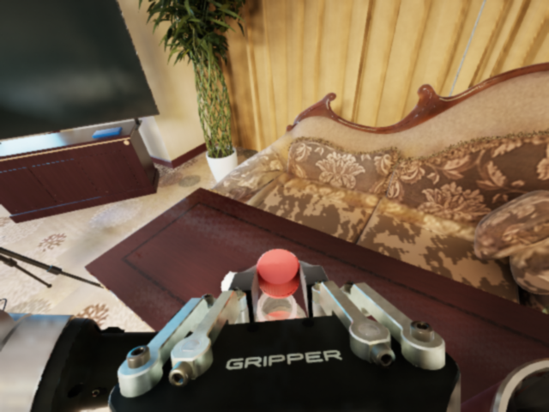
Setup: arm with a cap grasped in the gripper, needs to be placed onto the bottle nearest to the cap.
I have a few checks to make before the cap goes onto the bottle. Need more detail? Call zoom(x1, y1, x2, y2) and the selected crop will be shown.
zoom(220, 250, 330, 360)
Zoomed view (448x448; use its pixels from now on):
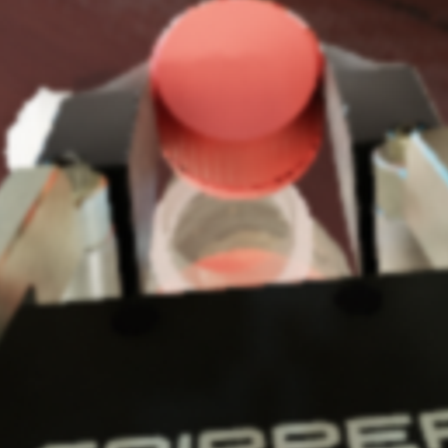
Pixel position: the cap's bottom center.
[240, 117]
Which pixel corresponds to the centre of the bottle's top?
[230, 234]
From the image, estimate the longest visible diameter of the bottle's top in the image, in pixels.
165
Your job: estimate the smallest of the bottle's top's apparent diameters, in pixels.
158
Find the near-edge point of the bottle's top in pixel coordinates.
[240, 320]
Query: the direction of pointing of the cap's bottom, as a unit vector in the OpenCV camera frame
[0.05, 0.72, 0.69]
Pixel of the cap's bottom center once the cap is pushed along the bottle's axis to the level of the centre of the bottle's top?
[249, 206]
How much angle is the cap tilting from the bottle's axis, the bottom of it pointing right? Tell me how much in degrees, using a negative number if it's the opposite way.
-1
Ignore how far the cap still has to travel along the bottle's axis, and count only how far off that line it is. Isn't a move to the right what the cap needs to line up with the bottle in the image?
No
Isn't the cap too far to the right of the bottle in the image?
Yes
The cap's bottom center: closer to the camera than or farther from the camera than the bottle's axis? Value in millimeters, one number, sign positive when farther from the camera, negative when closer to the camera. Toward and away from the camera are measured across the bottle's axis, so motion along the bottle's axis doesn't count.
5.4
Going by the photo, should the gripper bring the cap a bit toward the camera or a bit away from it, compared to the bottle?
A bit toward the camera, 5.4 mm.
